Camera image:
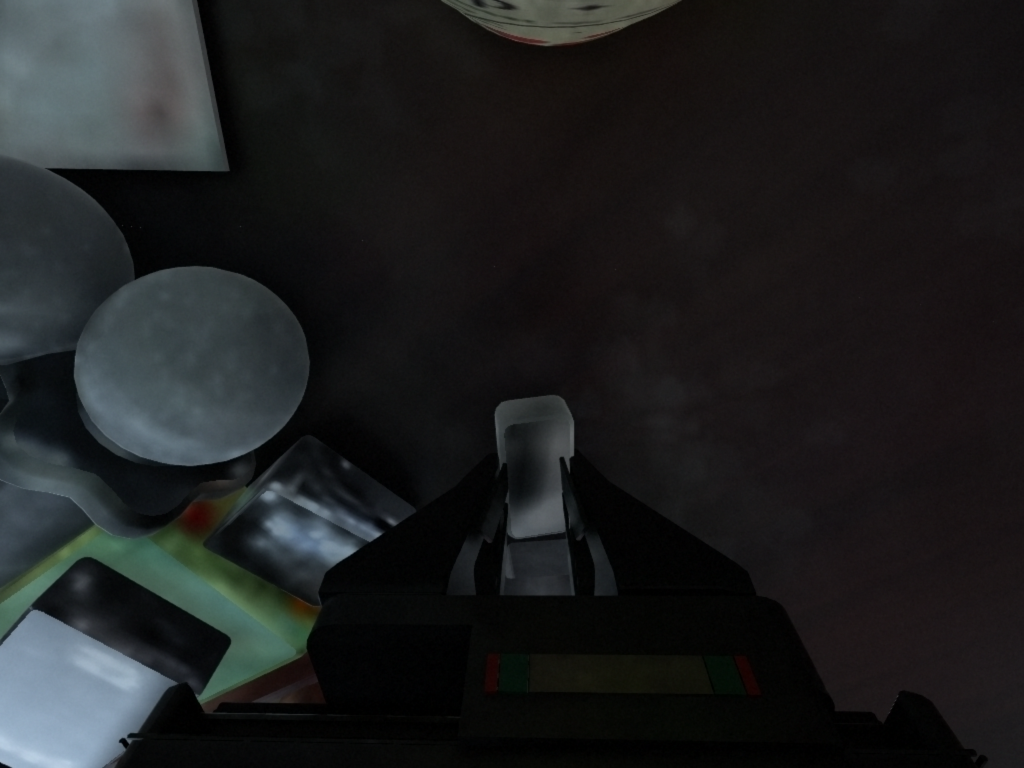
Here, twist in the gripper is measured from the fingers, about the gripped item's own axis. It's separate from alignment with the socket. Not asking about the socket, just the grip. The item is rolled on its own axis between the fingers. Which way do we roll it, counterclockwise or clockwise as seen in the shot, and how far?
Clockwise, 10°
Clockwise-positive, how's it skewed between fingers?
-10°
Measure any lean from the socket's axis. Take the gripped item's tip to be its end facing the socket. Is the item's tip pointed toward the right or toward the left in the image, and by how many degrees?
Toward the left, 4°
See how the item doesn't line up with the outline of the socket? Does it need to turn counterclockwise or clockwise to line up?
clockwise
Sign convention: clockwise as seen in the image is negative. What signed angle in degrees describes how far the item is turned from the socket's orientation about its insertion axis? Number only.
10
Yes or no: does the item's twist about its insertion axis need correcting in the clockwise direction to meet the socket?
Yes
